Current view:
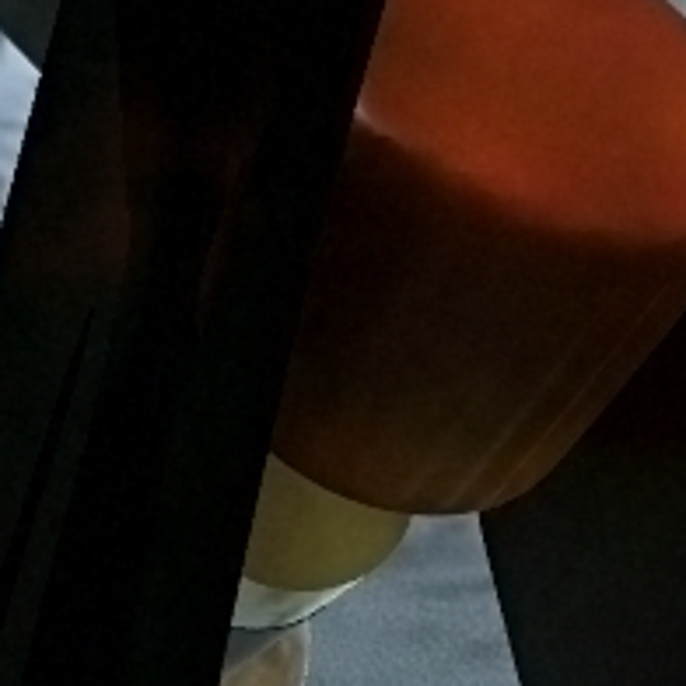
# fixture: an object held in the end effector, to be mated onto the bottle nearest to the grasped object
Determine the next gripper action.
Tilt the object's top 10° down in the image, pivoting on its bottom. Move the object 1.3 mm right and 1.1 mm up in the image. Then slide it straight on.
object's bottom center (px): [396, 336]
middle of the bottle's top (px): [295, 464]
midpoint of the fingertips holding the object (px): [328, 311]
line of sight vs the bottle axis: 25°
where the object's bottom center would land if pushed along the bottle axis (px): [279, 474]
